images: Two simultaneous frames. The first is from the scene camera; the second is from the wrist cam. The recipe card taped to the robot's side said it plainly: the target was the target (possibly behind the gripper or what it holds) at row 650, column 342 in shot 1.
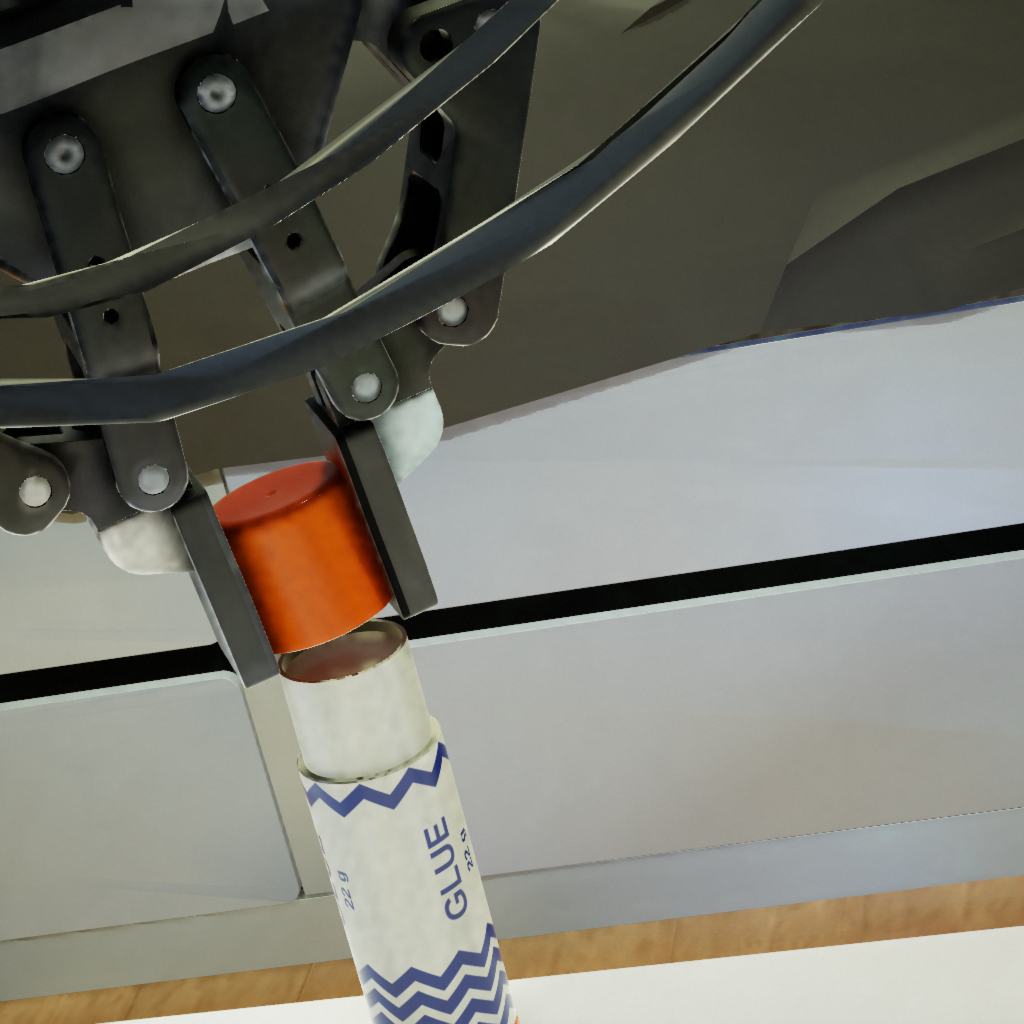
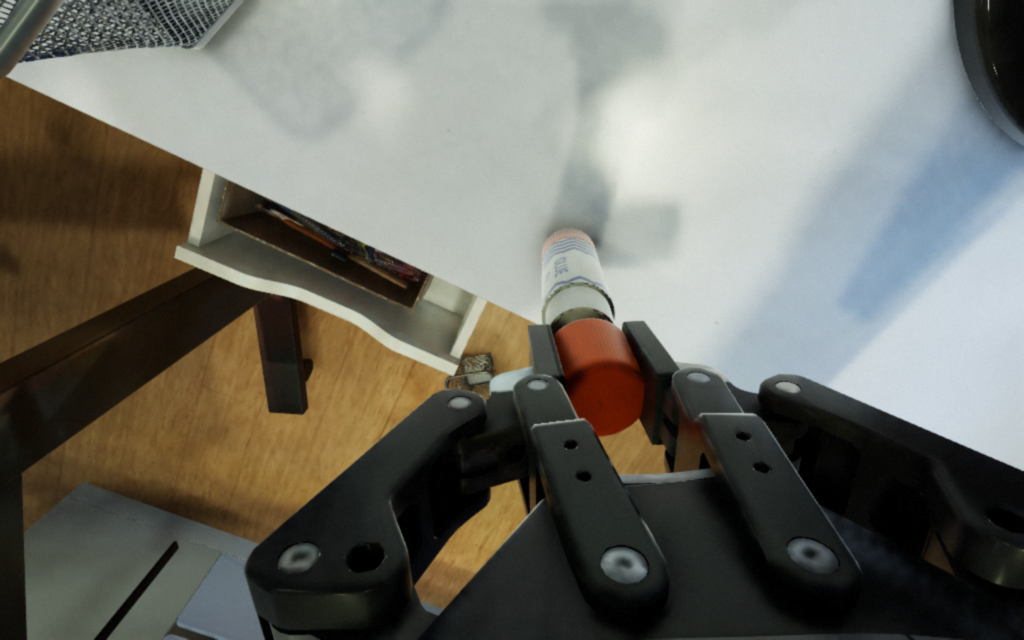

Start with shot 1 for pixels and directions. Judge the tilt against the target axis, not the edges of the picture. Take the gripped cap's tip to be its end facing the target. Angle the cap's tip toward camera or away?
away

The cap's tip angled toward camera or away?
toward

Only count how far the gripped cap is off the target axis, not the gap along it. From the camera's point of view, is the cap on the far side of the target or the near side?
The far side

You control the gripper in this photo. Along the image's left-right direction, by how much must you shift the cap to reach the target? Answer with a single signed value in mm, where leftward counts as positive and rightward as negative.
-2 mm

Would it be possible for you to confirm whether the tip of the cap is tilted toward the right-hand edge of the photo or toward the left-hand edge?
It is tilted toward the right-hand edge.

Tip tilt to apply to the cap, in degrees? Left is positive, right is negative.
+7°
